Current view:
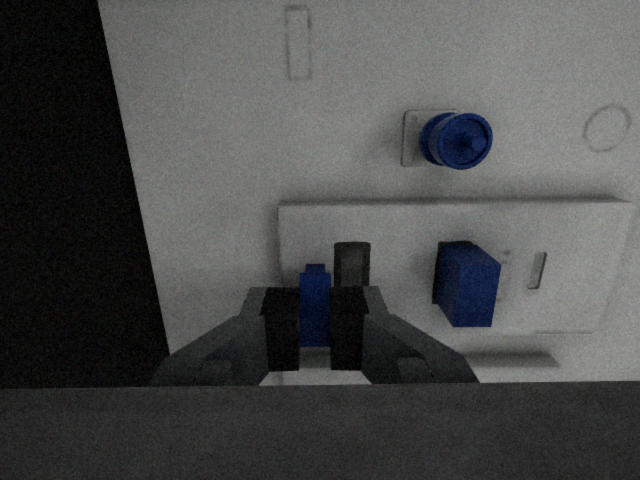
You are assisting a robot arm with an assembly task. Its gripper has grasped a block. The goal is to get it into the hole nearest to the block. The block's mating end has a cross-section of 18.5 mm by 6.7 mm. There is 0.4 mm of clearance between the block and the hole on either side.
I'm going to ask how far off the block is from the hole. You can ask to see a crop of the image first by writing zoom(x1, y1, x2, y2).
zoom(230, 200, 390, 360)
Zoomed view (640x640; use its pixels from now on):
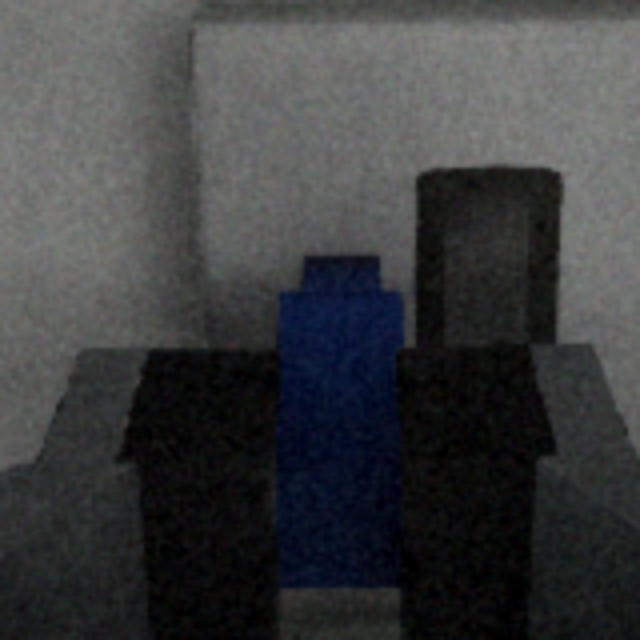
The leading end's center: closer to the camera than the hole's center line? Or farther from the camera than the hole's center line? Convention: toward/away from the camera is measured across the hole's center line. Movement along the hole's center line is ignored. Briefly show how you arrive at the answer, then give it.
Leading end at [341, 349], hole at [486, 298]
Gap along the axis ≈ 0.5 mm
Pushed straight in, it lands at [341, 346]
Its miss has a component of 40.4 px farther from the camera
Scale that way ≈ 10.17 px/mm
Offset = 40.4 / 10.17 = 4.0 mm
Final answer: farther
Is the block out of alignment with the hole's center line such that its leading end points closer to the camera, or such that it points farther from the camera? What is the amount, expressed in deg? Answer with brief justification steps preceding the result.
Leading end at [341, 349]
20 mm back along its center line: [339, 480]
If it were straight, that would be at [333, 475]
The difference has a component of 4.9 px farther from the camera
At about 11.6 px/mm, that's 4.9 / 11.6 = 0.4 mm
Its back end leans asin(0.4 / 20) = 1° that way, so its leading end points closer to the camera
Final answer: closer, 1 degree
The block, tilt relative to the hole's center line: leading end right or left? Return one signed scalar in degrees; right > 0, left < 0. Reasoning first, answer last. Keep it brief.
Leading end at [341, 349]
20 mm back along its center line: [339, 480]
If it were straight, that would be at [333, 475]
The difference has a component of 5.2 px right
At about 13.41 px/mm, that's 5.2 / 13.41 = 0.4 mm
Its back end leans asin(0.4 / 20) = 1° that way, so its leading end points left
Final answer: -1
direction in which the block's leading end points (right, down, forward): [-0.01, -0.35, 0.94]
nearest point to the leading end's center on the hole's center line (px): [487, 301]
